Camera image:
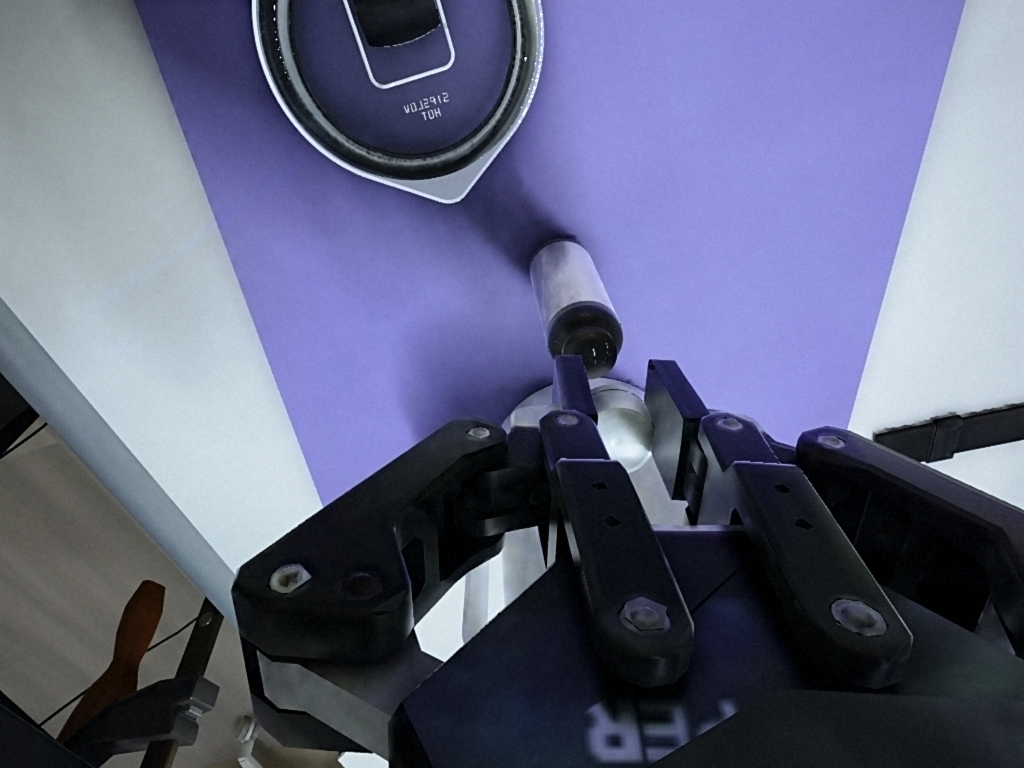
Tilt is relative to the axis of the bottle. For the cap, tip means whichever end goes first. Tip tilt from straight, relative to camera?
10° away from the camera.

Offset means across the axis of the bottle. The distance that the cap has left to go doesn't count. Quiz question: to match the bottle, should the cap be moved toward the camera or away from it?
Toward it

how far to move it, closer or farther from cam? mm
closer, 7.8 mm
